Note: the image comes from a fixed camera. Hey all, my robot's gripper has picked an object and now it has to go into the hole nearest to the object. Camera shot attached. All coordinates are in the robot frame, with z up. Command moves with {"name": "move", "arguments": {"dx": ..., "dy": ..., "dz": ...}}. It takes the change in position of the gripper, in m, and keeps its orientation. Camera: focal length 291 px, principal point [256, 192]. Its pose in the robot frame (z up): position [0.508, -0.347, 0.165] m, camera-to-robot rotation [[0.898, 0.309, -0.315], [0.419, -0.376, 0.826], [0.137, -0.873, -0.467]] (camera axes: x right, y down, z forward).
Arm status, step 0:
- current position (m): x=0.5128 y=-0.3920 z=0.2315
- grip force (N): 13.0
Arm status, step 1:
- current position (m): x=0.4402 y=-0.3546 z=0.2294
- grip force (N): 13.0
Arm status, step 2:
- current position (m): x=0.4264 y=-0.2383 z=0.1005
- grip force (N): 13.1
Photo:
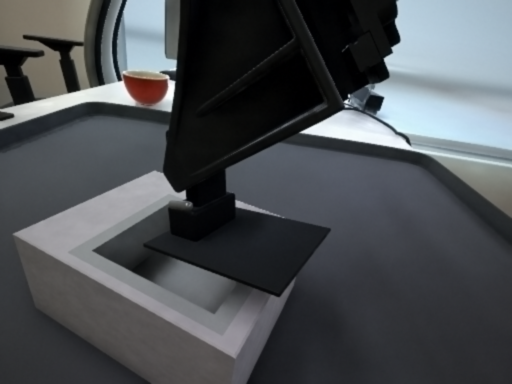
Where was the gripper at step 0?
x=0.5128 y=-0.3920 z=0.2315

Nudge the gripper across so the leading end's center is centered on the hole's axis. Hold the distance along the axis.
{"name": "move", "arguments": {"dx": -0.0313, "dy": 0.0001, "dz": 0.0000}}

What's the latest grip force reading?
13.1 N

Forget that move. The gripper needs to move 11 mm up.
{"name": "move", "arguments": {"dx": 0.0000, "dy": 0.0000, "dz": 0.0110}}
